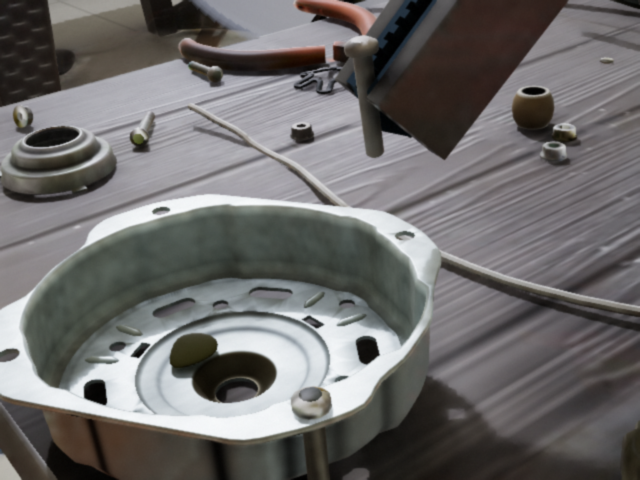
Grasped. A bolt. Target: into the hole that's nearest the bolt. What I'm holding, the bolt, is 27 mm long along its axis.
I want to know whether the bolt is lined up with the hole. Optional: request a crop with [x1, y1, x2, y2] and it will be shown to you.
[180, 0, 520, 340]
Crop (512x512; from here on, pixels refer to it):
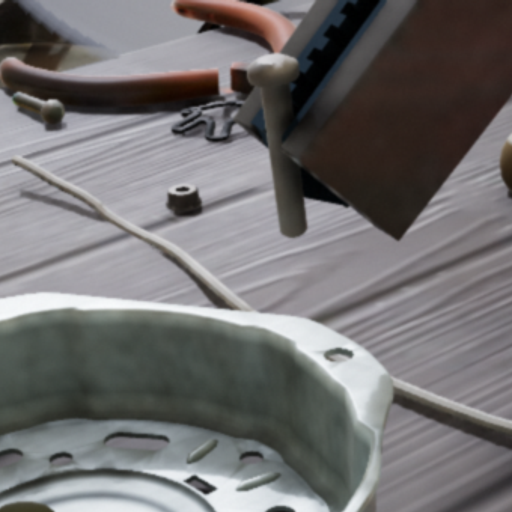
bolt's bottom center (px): (294, 233)
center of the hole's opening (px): (338, 355)
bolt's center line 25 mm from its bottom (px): (273, 75)
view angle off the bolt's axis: 63 degrees
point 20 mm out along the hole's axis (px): (335, 237)
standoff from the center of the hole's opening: 20.8 mm
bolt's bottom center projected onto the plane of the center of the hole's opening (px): (299, 355)
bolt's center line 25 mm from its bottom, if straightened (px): (286, 70)

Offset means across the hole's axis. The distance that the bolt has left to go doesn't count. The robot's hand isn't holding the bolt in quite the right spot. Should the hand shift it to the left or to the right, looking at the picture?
It should shift it to the right.

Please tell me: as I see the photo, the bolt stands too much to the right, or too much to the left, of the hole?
Too much to the left

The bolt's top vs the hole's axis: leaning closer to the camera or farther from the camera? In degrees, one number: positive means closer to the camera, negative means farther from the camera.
+4

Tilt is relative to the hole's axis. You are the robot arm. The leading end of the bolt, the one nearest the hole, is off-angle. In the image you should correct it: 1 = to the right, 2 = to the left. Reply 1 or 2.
2

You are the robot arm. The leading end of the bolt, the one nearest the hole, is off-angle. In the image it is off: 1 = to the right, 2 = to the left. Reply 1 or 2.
1
